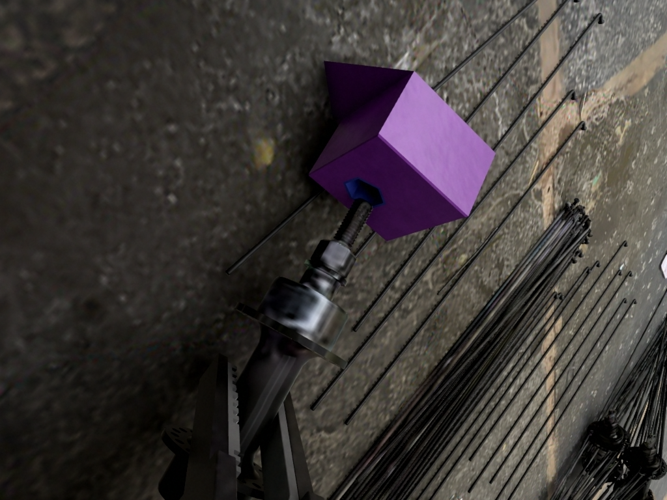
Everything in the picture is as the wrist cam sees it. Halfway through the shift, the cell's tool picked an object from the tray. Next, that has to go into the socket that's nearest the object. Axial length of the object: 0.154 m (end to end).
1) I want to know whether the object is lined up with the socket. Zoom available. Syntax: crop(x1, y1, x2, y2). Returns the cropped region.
crop(250, 110, 460, 320)
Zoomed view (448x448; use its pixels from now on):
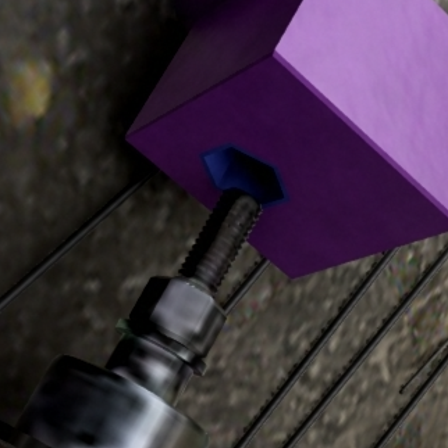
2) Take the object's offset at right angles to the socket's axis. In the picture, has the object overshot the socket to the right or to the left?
It has overshot to the right.
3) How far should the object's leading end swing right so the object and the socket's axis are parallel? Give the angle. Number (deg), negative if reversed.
0
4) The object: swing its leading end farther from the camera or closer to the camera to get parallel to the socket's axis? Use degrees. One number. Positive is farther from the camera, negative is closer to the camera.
15
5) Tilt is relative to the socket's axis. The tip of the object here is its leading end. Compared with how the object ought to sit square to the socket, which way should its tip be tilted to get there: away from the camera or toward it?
Away from the camera
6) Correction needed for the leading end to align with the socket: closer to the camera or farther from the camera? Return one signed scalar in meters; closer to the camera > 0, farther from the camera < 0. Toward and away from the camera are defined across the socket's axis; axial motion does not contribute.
0.0019
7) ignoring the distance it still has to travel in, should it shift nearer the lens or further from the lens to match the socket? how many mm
nearer the lens, 1.9 mm
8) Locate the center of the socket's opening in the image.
(244, 177)
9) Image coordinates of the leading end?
(244, 196)
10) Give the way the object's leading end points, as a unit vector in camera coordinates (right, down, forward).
[0.48, -0.86, 0.19]
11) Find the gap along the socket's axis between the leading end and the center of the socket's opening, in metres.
0.0021 m
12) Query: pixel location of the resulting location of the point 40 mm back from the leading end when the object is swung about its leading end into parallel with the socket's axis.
(138, 392)
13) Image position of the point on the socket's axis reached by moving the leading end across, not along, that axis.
(238, 186)
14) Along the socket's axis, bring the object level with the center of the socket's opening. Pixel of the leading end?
(250, 187)
